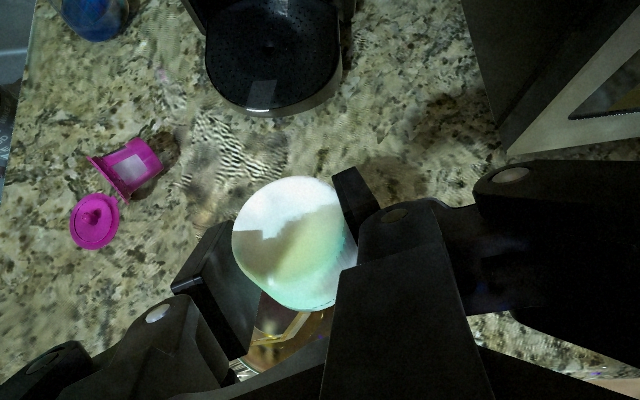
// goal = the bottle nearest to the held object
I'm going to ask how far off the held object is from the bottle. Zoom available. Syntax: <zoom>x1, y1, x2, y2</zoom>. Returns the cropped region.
<zoom>180, 100, 480, 400</zoom>
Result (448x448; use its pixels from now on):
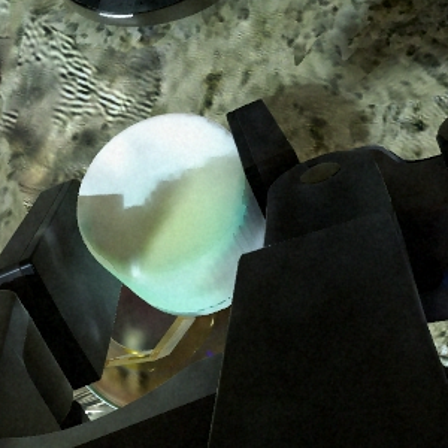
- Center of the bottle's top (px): [124, 302]

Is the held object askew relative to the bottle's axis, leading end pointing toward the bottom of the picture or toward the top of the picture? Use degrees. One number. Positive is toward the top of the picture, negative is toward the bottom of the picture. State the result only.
-13

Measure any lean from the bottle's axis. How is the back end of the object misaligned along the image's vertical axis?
Tilted up
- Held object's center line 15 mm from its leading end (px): [177, 208]
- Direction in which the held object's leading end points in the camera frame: [0.22, 0.48, 0.85]
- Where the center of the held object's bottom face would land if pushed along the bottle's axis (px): [202, 244]
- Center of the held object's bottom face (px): [197, 238]
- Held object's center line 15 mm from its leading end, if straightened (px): [188, 227]
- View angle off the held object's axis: 25 degrees

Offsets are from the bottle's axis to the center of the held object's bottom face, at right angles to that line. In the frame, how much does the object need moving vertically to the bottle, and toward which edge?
12 mm, toward the bottom edge

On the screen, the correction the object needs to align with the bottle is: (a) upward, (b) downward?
(b) downward
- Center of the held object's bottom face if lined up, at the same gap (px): [112, 301]

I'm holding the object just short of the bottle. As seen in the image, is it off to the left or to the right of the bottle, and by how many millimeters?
To the right, 17 mm
